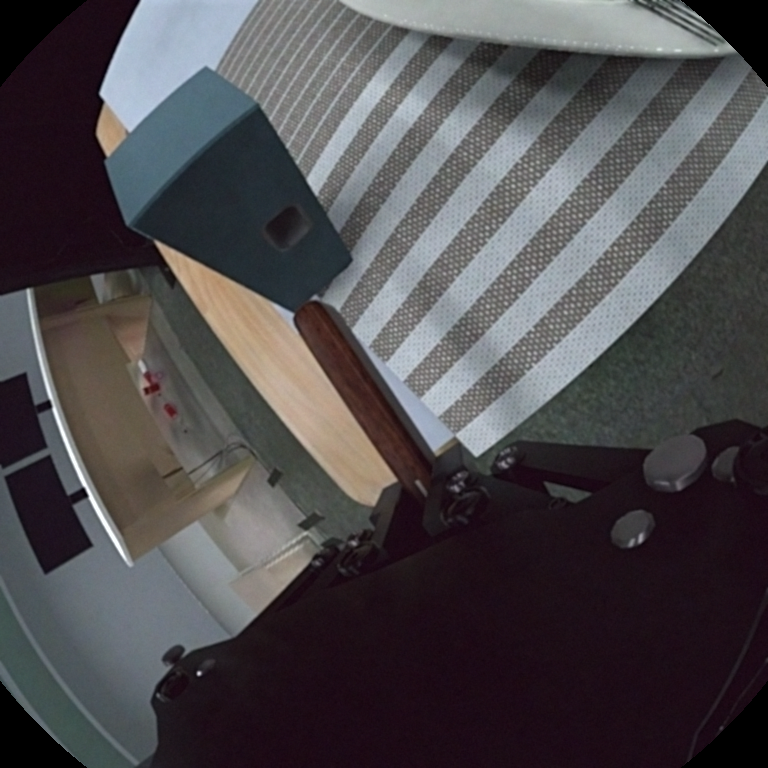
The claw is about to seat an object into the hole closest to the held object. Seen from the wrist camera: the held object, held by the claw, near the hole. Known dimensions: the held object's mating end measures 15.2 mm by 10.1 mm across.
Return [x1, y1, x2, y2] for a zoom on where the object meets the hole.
[150, 170, 490, 510]
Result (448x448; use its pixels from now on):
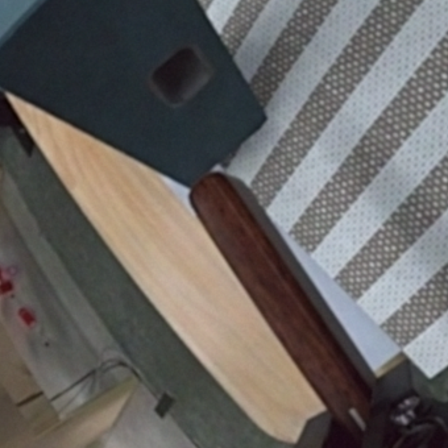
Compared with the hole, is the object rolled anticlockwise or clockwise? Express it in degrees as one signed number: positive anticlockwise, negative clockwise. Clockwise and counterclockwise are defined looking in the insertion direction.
8.7
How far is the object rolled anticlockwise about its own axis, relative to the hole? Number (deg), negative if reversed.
8.7
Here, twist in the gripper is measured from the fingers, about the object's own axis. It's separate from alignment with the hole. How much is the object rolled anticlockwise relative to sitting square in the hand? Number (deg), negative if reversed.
0.6
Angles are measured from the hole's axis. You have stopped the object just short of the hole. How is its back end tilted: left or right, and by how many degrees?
Left, 4.3°
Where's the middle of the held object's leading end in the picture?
(210, 181)
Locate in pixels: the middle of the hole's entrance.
(181, 77)
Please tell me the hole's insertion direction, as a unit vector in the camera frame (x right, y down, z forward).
[-0.62, -0.78, 0.08]
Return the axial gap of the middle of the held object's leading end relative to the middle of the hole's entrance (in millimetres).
26.8 mm
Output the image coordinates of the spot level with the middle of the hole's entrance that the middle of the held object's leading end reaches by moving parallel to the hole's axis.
(148, 101)
